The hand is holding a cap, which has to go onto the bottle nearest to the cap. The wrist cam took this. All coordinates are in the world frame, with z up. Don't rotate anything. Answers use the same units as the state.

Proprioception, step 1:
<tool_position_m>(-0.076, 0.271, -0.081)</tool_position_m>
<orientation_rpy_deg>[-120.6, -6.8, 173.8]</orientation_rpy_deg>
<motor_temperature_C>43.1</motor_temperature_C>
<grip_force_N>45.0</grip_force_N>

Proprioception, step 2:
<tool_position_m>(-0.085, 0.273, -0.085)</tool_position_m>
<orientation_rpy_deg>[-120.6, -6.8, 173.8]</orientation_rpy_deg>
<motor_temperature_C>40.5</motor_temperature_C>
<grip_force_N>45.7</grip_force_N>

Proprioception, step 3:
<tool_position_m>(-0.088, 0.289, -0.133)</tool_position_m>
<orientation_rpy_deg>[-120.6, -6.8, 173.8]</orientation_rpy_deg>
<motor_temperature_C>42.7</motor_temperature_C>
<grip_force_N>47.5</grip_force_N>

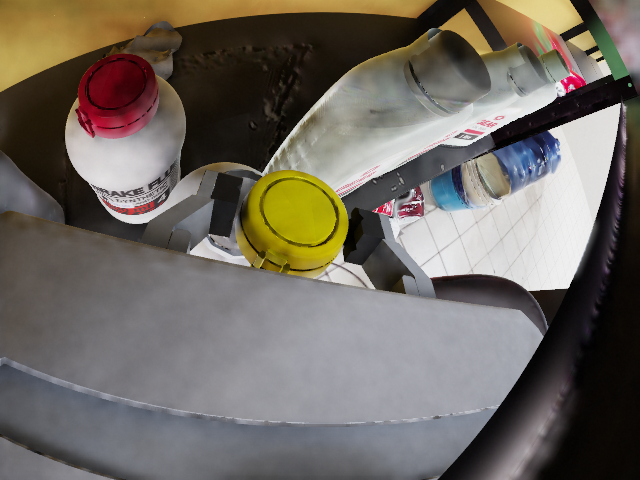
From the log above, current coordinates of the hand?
(-0.088, 0.289, -0.133)
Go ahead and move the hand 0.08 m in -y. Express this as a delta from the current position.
(0.000, -0.080, 0.000)
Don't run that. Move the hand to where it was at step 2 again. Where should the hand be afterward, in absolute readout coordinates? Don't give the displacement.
(-0.085, 0.273, -0.085)
